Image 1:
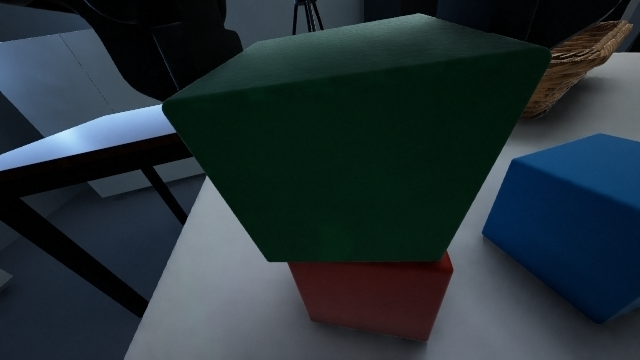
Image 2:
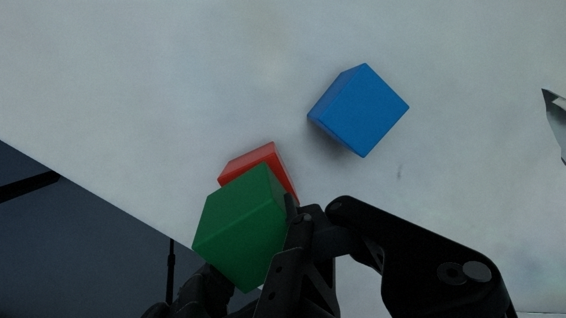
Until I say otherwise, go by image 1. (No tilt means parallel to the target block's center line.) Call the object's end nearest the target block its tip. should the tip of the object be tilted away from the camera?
no
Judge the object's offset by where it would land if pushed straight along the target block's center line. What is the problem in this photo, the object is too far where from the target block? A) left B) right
A
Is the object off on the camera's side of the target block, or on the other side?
the camera's side
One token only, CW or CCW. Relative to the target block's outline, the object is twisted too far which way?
CCW
